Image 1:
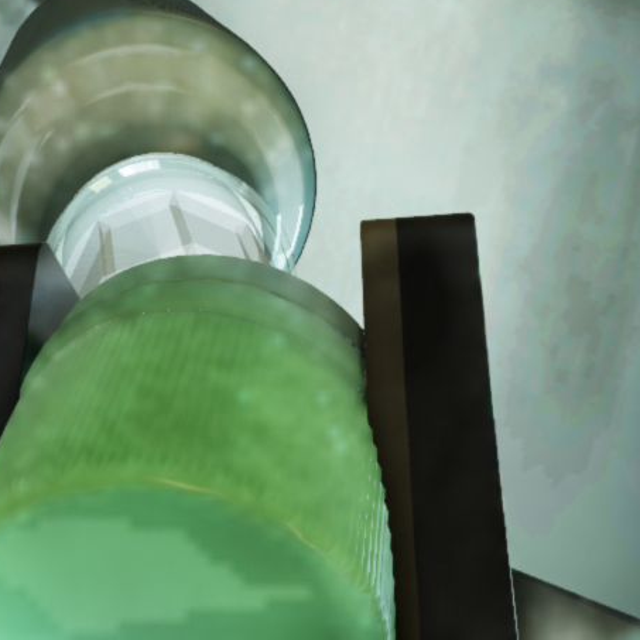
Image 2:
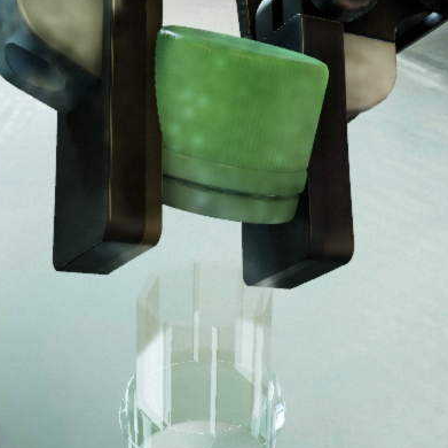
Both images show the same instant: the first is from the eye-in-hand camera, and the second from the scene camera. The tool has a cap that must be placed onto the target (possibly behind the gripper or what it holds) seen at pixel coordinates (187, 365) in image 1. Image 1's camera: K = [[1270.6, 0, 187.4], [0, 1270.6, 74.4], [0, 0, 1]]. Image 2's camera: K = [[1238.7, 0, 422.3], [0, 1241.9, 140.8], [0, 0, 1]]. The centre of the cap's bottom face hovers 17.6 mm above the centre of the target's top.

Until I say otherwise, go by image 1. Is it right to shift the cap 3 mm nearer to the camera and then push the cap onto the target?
No. That move goes the wrong way. Swing the cap's tail end 18° to the right and 9° nearer to the camera, pivoting on its leading end. Shift the cap 3 mm further from the camera. Then push it straight on.
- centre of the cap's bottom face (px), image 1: (217, 411)
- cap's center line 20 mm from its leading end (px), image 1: (163, 628)
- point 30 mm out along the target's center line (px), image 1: (234, 542)
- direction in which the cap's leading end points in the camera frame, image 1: [0.17, -0.35, 0.92]
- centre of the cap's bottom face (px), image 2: (209, 198)
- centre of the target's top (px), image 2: (206, 292)
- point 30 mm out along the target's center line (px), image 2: (208, 111)
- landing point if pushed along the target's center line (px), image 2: (207, 303)
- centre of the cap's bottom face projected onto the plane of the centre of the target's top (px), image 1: (192, 328)
